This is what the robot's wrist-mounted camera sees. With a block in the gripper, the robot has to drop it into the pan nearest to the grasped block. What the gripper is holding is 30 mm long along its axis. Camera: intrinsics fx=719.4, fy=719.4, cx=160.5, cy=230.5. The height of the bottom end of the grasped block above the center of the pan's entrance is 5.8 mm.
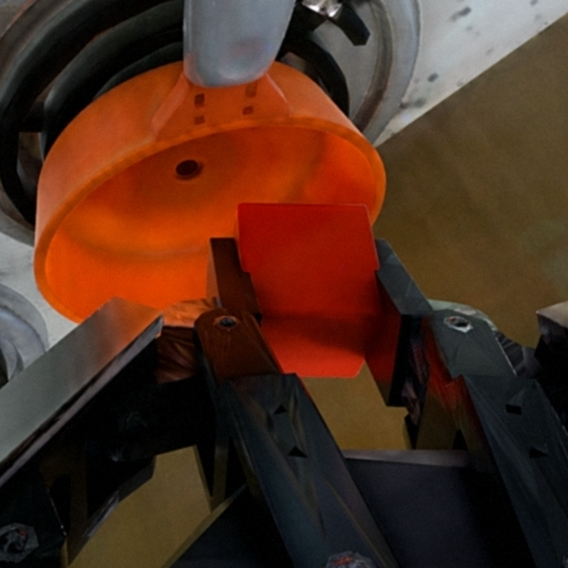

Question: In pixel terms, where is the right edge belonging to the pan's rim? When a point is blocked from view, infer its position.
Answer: [376, 183]
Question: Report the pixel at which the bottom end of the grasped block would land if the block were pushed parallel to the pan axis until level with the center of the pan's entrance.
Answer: [284, 219]
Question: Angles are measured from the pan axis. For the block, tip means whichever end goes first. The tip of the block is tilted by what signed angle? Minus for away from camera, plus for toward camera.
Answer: -5.3°
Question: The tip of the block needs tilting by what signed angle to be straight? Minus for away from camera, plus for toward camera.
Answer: +5.3°
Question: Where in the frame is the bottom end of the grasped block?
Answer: [291, 238]
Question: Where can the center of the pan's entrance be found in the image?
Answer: [214, 243]
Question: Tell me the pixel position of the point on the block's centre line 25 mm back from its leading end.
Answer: [303, 330]
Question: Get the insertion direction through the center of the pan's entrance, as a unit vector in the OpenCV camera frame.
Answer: [-0.23, -0.80, 0.56]
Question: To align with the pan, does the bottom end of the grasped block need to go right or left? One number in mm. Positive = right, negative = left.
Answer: -18.1
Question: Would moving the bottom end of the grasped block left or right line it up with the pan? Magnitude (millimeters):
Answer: Left, 18.1 mm
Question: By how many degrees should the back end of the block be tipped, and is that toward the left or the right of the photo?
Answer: 12.9°, toward the right.
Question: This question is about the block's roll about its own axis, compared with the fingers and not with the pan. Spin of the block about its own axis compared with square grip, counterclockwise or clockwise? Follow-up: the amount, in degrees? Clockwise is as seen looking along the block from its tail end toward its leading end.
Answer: Clockwise, 0.5°
